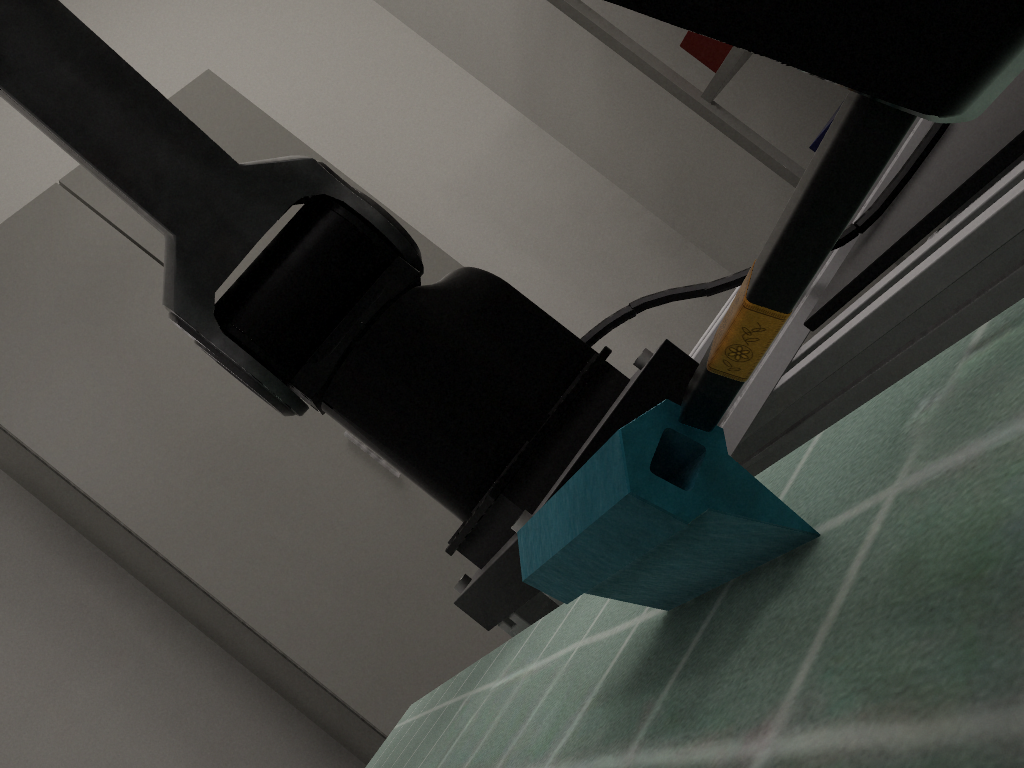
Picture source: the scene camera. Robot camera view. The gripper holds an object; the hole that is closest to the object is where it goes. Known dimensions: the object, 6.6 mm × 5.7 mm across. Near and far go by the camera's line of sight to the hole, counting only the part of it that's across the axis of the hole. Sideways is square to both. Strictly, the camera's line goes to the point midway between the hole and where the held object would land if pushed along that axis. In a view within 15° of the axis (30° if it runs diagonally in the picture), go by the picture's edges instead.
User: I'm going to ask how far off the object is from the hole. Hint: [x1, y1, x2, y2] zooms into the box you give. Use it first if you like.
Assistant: [550, 280, 810, 540]
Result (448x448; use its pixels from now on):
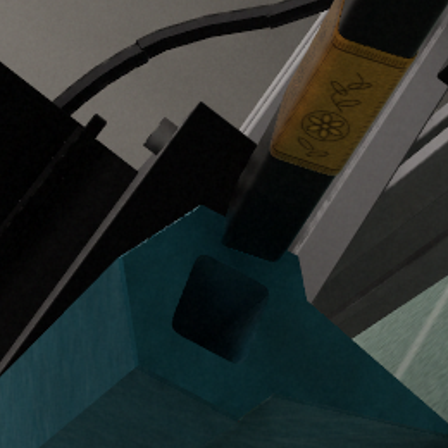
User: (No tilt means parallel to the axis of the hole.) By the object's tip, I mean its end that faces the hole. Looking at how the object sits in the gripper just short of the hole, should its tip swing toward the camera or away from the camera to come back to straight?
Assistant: Its tip should swing 8° toward the camera.
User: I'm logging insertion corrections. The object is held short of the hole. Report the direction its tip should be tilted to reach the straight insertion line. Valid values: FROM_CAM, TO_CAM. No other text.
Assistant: TO_CAM
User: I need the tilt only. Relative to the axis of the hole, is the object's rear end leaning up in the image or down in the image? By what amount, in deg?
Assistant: 8° up
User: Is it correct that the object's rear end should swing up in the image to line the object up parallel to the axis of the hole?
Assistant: no
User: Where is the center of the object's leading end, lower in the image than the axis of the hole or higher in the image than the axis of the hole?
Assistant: higher
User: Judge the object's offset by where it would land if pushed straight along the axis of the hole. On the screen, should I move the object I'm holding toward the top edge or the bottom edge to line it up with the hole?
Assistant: bottom
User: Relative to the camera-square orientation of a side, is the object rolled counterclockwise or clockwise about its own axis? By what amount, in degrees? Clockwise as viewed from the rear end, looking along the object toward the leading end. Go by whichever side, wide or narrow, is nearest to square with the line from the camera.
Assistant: 14° counterclockwise
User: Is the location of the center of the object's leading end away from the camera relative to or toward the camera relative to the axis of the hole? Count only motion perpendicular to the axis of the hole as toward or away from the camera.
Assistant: away
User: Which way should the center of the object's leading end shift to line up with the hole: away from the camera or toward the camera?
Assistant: toward
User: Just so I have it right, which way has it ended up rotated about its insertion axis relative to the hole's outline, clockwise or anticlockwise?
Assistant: Anticlockwise
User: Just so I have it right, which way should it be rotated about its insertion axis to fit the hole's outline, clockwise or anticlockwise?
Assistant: Clockwise
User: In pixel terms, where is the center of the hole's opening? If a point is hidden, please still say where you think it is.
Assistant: (220, 308)
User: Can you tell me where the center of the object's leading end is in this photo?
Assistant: (255, 225)
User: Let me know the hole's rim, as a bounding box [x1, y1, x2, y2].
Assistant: [167, 250, 272, 368]
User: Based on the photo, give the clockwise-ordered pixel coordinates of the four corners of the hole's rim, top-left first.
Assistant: (198, 250), (272, 289), (243, 368), (167, 329)
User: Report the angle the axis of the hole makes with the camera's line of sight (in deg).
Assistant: 31
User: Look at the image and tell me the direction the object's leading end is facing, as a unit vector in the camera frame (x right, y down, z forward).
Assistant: [-0.07, 0.42, 0.90]
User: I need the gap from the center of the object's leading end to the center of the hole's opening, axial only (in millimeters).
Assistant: 4
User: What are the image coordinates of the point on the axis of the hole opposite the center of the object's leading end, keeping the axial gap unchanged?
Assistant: (242, 291)
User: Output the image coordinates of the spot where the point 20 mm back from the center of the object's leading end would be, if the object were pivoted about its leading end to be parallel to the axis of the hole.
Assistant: (368, 126)
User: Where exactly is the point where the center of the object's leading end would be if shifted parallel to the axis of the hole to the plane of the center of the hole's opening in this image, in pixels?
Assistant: (234, 244)
